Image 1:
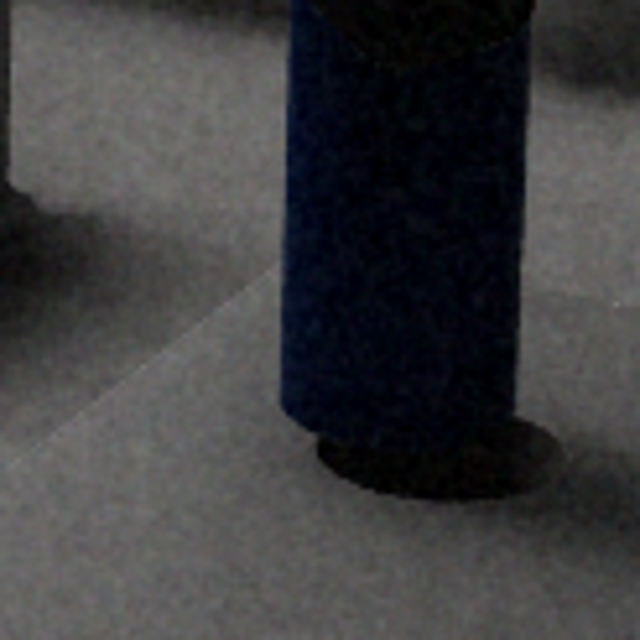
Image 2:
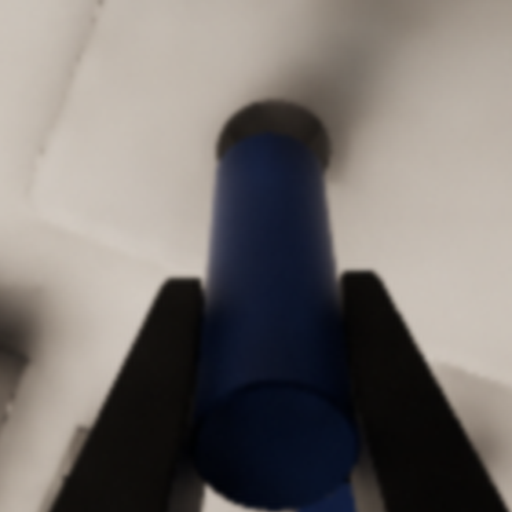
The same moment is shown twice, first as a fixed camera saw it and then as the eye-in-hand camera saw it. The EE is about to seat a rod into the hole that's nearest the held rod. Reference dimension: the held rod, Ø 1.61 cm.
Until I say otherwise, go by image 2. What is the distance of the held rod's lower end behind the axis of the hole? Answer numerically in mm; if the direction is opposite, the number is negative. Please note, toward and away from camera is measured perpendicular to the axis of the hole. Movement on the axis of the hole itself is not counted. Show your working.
Image 2: leading end at (269, 180), hole at (274, 152)
Image 1: leading end at (397, 407), hole at (442, 450)
Let g be the gap along the axis, d the offset away from image 2's camera, and s the offset to the right in image 2
s ≈ -0.7 mm
In image 2 it looks 4.1 mm out along the axis: 0.47 g + 0.88 d + 0.01 s = 4.1
In image 1 it looks 2.8 mm out along the axis: 0.92 g - 0.01 d - 0.39 s = 2.8
Solving: g = 2.8 mm, d = 3.2 mm
Final answer: 3.2
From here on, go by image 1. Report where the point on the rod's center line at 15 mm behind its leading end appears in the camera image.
(404, 201)
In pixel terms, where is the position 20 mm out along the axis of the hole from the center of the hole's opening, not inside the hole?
(456, 174)
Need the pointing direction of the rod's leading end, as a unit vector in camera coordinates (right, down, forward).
[-0.06, 0.91, 0.41]
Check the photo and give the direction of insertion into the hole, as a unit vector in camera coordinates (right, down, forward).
[-0.07, 0.91, 0.40]
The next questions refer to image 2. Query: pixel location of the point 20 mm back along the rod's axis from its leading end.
(271, 263)
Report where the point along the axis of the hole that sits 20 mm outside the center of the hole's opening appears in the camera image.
(275, 227)
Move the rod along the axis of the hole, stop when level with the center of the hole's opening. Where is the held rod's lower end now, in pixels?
(269, 171)
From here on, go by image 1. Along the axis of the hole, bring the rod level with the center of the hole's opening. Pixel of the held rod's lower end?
(395, 444)
